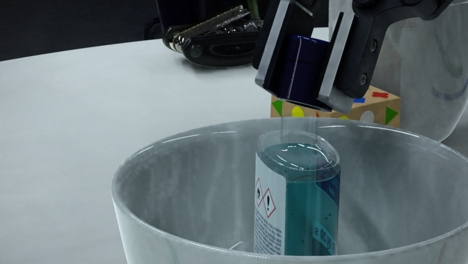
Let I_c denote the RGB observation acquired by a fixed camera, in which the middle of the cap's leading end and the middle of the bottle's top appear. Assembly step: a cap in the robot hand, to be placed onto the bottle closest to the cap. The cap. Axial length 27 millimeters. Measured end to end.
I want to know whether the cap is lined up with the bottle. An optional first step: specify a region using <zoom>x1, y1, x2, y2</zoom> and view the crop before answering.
<zoom>180, 30, 340, 190</zoom>
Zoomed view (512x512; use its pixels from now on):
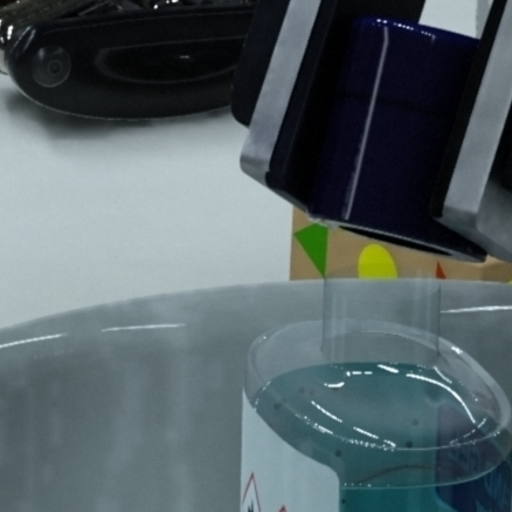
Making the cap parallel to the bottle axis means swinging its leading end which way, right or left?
Right
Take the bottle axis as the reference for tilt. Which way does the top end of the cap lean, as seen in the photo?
Right
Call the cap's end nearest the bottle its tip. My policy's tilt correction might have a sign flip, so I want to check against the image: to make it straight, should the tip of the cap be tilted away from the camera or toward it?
The tip should be tilted away from the camera.
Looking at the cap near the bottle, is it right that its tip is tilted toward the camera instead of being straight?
Yes
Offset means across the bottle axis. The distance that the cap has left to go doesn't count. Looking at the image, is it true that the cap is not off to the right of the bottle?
No
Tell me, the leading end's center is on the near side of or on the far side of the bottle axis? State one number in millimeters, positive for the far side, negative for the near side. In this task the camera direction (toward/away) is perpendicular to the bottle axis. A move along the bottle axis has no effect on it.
2
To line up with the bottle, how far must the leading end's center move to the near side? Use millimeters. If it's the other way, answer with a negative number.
2
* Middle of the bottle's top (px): (378, 350)
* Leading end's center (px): (395, 240)
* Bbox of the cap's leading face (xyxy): [305, 217, 485, 264]
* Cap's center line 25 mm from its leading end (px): (442, 51)
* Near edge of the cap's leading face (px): (403, 236)
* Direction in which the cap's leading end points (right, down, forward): [-0.25, 0.97, -0.03]
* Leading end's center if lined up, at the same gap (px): (381, 244)
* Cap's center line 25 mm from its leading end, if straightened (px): (400, 52)
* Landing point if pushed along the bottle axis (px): (391, 346)
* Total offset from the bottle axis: 2 mm
